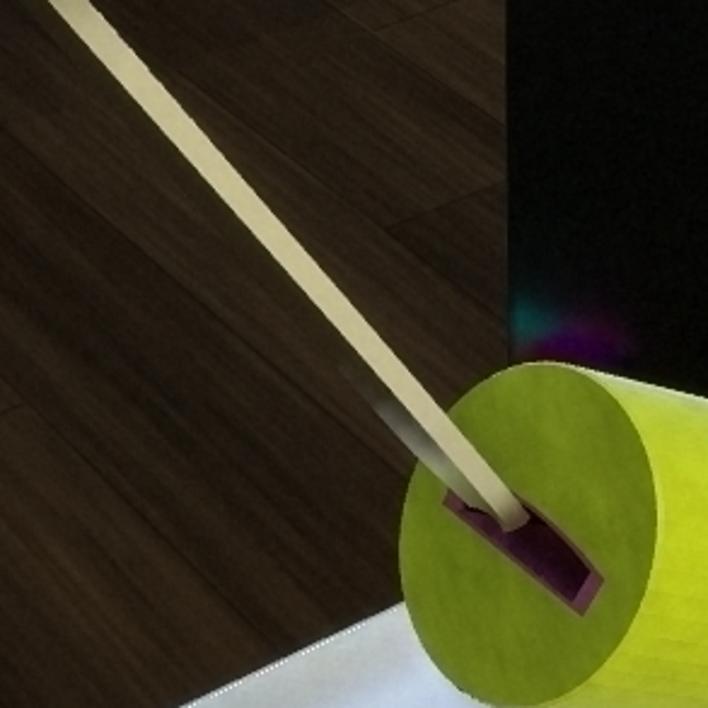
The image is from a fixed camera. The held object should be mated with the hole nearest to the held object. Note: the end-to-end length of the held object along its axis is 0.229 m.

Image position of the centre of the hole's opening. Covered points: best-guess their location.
[522, 533]
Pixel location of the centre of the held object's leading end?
[499, 512]
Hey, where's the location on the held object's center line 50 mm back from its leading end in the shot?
[254, 226]
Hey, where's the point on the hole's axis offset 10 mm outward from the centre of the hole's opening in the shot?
[452, 520]
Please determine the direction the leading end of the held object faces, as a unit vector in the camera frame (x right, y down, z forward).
[0.46, 0.56, 0.69]
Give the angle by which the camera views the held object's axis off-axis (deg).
39 deg
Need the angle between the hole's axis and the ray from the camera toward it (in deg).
42 deg
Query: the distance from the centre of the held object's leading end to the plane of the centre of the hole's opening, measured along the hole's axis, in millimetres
4.3 mm
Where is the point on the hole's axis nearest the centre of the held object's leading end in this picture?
[493, 527]
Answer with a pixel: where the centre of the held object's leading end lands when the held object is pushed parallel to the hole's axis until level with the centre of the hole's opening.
[529, 517]
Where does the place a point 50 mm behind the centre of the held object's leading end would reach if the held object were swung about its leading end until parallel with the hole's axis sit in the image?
[103, 436]
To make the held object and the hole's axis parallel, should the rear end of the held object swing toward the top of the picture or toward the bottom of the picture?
Down
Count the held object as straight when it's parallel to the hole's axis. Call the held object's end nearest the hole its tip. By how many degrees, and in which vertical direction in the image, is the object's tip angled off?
23° down
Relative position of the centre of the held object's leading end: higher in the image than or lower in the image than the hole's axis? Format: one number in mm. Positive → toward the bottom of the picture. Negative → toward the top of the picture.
-1.6
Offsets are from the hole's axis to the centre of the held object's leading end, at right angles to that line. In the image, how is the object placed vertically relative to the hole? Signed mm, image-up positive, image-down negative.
+1.6 mm
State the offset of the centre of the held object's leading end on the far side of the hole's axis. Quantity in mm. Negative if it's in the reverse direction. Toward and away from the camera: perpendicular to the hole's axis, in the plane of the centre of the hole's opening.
-0.5
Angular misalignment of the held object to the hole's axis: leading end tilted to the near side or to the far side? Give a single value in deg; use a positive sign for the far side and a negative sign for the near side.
11
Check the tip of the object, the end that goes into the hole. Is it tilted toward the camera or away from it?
Away from it
